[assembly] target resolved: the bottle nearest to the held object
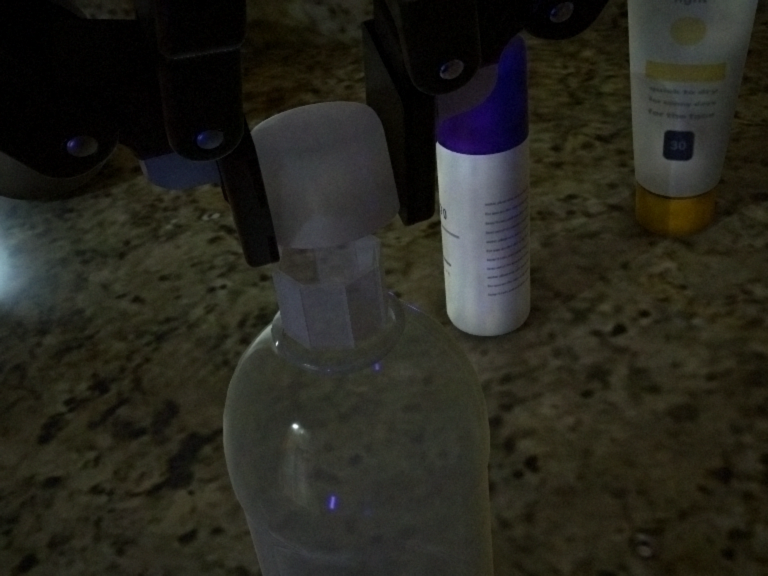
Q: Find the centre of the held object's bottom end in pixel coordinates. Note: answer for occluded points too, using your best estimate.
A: [331, 215]
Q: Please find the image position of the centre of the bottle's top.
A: [326, 255]
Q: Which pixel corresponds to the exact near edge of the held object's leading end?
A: [336, 246]
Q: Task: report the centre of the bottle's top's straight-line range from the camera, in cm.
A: 20.0 cm
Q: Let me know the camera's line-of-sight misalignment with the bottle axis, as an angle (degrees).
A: 55
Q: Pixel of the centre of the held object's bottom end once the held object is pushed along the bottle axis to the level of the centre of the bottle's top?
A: [335, 238]
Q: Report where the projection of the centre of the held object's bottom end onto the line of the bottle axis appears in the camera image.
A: [322, 231]
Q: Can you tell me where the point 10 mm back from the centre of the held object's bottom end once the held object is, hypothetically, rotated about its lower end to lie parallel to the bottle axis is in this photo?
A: [324, 172]
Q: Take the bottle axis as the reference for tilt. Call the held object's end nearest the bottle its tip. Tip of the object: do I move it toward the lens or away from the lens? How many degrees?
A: Away from the lens, 8°
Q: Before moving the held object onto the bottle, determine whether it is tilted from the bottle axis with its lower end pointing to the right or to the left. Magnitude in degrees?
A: 2° right
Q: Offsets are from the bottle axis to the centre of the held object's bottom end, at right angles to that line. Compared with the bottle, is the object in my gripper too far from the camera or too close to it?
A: It's too far from the camera.
